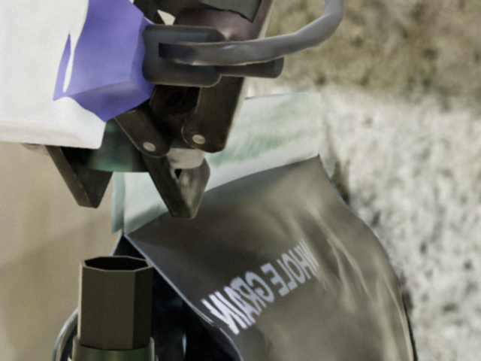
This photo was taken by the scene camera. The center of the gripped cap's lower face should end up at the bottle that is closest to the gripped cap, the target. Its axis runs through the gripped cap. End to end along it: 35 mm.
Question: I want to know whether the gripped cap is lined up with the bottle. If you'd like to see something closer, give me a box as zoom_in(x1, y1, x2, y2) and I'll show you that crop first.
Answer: zoom_in(10, 80, 240, 310)
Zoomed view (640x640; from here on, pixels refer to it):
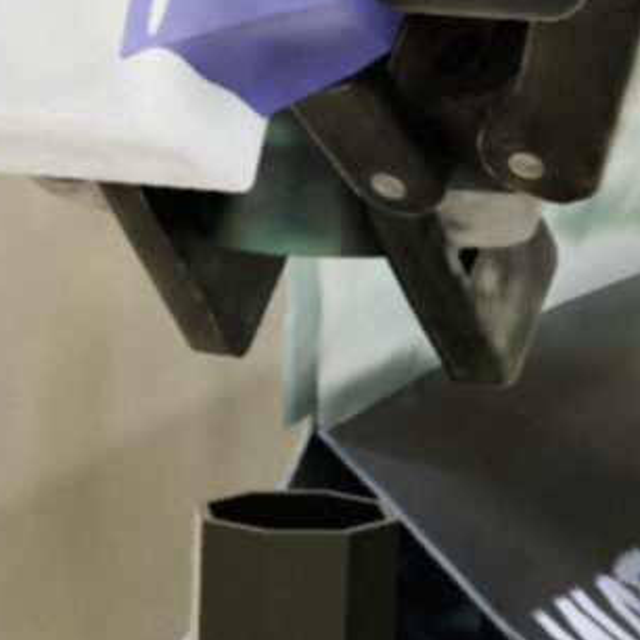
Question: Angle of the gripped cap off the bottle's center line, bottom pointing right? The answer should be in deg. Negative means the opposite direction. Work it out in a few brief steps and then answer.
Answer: Bottom at (329, 237)
10 mm back along its center line: (331, 153)
If it were straight, that would be at (332, 153)
The difference has a component of 0.9 px left
At about 8.53 px/mm, that's 0.9 / 8.53 = 0.1 mm
Its top leans asin(0.1 / 10) = 1° that way, so its bottom points right
Answer: 1
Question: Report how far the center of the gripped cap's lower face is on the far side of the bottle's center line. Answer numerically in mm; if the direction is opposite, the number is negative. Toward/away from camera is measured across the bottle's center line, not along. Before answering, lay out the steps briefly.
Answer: Bottom at (329, 237), bottle at (296, 511)
Gap along the axis ≈ 34.5 mm
Pushed straight on, it lands at (319, 523)
Its miss has a component of 11.3 px toward the camera
Scale that way ≈ 1.82 px/mm
Offset = 11.3 / 1.82 = 6.2 mm
Answer: -6.2
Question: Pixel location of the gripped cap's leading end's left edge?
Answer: (198, 234)
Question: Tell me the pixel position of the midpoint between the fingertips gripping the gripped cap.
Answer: (378, 307)
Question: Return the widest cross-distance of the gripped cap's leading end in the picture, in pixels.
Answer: 260
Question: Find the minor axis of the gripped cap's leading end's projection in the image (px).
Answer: 41
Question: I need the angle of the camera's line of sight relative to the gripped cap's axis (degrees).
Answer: 81
